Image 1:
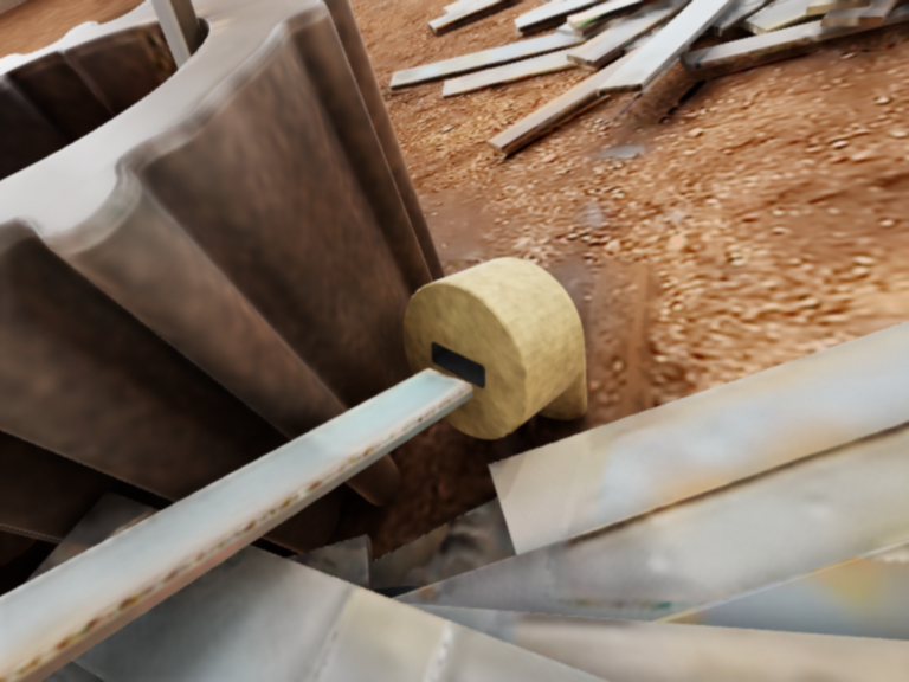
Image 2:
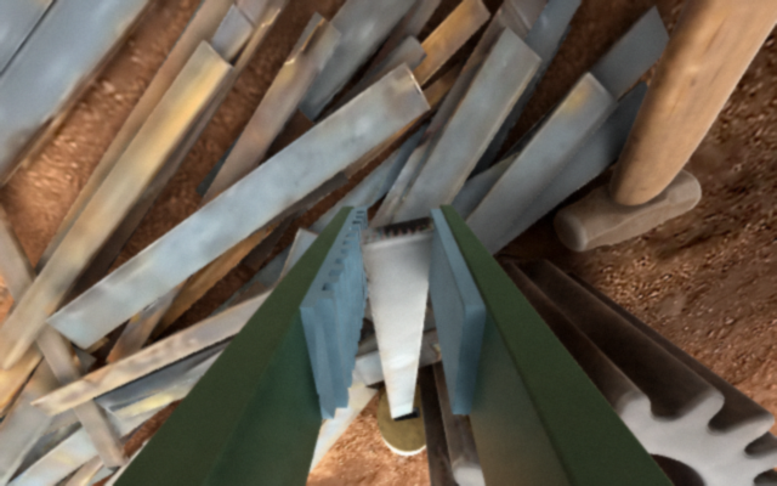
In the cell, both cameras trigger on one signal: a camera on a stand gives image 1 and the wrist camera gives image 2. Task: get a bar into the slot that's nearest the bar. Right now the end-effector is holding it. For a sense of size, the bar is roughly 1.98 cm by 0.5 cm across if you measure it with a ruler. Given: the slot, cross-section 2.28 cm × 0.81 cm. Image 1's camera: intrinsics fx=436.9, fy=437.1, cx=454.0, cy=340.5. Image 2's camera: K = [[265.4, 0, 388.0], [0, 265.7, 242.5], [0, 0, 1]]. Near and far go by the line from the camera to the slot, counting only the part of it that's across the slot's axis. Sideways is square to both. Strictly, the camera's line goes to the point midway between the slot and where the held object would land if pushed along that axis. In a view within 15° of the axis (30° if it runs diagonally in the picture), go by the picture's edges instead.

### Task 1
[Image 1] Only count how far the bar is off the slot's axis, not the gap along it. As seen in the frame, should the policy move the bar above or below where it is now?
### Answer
Above

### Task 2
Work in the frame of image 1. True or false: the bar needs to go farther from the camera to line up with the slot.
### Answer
True

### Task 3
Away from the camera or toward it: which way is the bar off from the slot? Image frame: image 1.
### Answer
toward

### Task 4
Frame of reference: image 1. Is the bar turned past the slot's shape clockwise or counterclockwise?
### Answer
counterclockwise

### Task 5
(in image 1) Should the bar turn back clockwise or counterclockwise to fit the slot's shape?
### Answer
clockwise

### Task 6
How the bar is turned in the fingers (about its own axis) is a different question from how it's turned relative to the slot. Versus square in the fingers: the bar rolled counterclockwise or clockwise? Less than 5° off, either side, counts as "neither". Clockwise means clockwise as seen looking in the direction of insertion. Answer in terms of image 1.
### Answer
counterclockwise

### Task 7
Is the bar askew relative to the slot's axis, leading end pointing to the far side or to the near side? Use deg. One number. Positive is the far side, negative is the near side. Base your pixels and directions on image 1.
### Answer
+1.7

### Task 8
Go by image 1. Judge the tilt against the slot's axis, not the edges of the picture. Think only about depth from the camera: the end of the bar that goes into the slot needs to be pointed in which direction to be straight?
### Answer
Toward the camera
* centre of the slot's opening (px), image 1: [457, 364]
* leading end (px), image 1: [449, 382]
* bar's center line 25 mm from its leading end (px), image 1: [387, 418]
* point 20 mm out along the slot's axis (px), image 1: [412, 389]
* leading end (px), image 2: [401, 412]
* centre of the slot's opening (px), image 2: [406, 414]
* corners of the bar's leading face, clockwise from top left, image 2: [390, 412], [410, 406], [412, 412], [391, 418]
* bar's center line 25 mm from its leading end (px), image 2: [401, 406]
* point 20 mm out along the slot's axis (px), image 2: [407, 409]
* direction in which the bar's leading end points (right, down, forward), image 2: [0.04, 0.67, 0.74]
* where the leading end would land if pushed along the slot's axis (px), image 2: [401, 414]
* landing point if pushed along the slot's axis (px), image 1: [468, 370]
